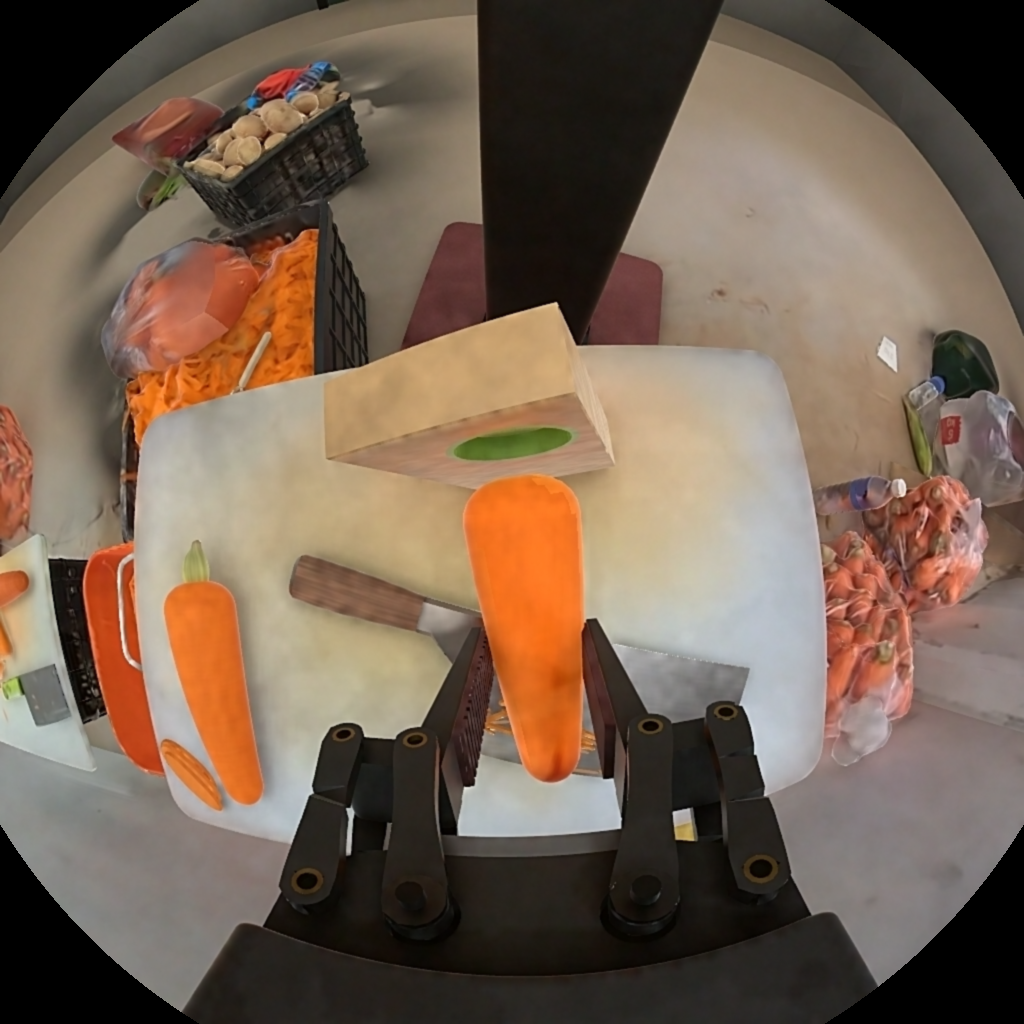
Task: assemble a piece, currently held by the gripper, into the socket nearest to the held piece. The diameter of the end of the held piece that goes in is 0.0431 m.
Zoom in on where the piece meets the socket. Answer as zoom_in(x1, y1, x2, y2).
zoom_in(130, 340, 740, 950)
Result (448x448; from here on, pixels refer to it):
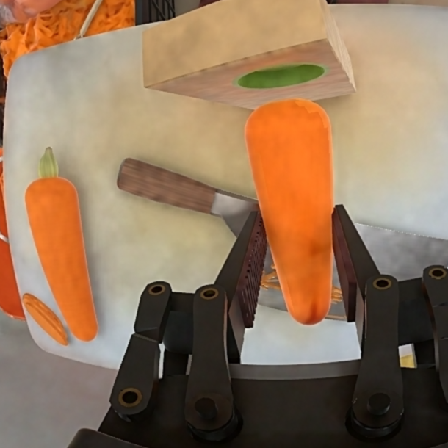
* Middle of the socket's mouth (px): (281, 77)
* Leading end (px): (283, 100)
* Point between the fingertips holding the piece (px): (297, 228)
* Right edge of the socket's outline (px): (324, 71)
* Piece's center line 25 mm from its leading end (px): (289, 146)
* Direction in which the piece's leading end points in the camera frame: [-0.13, -0.99, -0.07]
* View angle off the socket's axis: 76°
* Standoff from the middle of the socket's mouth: 10.1 mm
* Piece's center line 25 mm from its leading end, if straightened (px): (290, 147)
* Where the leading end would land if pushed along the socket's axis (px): (281, 81)

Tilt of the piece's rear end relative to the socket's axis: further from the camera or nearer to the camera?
Further

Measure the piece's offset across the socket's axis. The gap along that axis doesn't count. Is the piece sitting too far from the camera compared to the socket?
Yes

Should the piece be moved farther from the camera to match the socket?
No

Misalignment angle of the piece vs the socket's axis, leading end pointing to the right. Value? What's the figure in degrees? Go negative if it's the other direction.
1
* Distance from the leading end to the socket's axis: 8.7 mm
